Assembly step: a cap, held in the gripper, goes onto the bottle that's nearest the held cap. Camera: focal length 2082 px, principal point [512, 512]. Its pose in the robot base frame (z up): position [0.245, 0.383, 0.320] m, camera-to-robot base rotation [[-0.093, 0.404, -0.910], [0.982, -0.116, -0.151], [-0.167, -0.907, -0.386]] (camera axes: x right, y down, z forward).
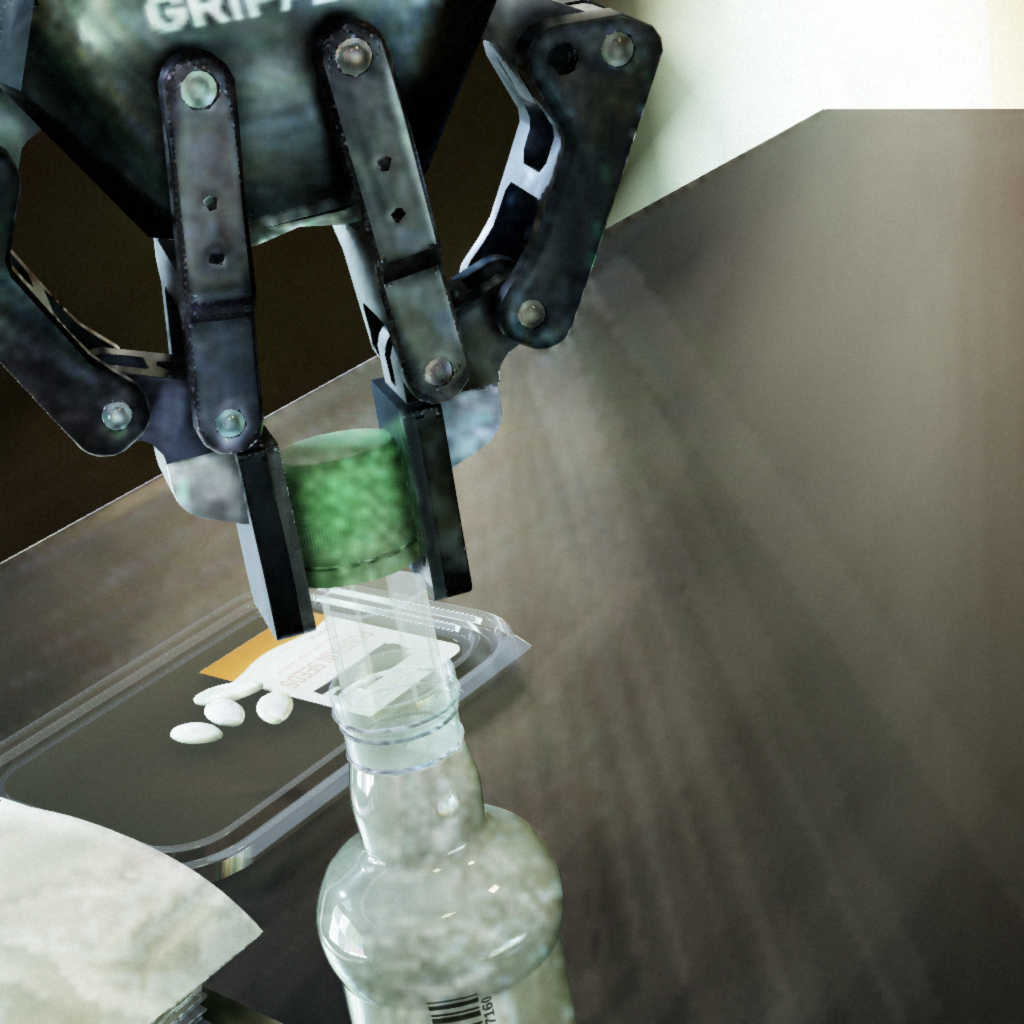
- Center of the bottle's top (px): [373, 593]
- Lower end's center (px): [355, 564]
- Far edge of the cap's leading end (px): [351, 545]
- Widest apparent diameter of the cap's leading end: 135 px
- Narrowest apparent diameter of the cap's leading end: 39 px
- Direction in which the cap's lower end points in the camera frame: [0.18, 0.94, 0.28]
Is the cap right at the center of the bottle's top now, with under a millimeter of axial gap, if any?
No
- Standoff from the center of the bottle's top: 5 mm
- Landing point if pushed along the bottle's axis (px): [360, 586]
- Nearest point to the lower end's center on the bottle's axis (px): [368, 571]
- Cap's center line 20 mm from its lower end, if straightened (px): [334, 465]
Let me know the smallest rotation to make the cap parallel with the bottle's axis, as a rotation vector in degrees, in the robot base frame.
[-1, 6, 0]
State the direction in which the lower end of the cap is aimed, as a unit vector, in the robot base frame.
[0.11, 0.02, -0.99]
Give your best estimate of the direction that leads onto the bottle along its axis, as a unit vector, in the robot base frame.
[0.00, 0.00, -1.00]
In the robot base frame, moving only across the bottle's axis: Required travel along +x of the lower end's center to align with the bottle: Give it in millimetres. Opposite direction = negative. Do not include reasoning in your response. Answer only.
4
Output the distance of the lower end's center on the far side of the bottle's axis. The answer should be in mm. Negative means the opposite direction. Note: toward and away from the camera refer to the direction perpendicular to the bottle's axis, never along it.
4
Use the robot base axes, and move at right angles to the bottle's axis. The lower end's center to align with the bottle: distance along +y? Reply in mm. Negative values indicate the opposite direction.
3
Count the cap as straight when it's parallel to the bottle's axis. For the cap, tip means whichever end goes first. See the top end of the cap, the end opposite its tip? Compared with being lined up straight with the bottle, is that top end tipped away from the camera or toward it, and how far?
Away from the camera, 6 degrees.
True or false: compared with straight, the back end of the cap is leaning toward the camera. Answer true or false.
false
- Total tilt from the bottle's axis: 6°
